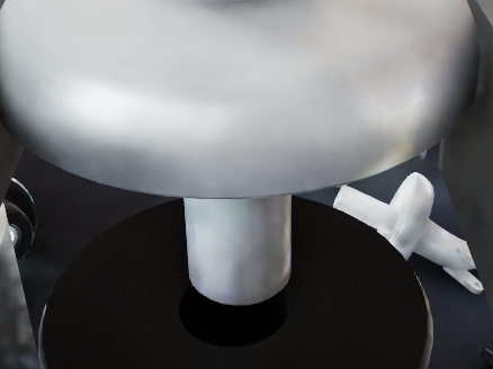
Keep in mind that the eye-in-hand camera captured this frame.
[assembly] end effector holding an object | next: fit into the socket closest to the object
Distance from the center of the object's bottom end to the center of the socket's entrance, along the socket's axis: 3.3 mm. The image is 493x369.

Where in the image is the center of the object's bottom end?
[239, 276]
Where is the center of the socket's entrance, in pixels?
[233, 306]
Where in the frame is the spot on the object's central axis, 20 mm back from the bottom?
[233, 58]
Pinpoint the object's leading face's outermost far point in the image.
[238, 245]
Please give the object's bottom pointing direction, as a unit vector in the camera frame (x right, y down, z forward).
[0.03, 0.87, 0.48]
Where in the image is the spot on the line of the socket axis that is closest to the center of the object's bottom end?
[232, 277]
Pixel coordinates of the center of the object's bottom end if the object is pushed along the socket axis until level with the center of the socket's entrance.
[241, 305]
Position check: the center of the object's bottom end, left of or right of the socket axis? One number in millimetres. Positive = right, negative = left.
+0.7
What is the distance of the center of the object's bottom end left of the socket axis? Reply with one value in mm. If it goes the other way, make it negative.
-0.7
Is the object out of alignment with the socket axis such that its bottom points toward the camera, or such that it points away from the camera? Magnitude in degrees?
Toward, 4°
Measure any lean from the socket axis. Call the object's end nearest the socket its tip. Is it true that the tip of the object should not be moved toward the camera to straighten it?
Yes
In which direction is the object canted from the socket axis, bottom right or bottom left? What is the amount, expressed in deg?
Left, 1°
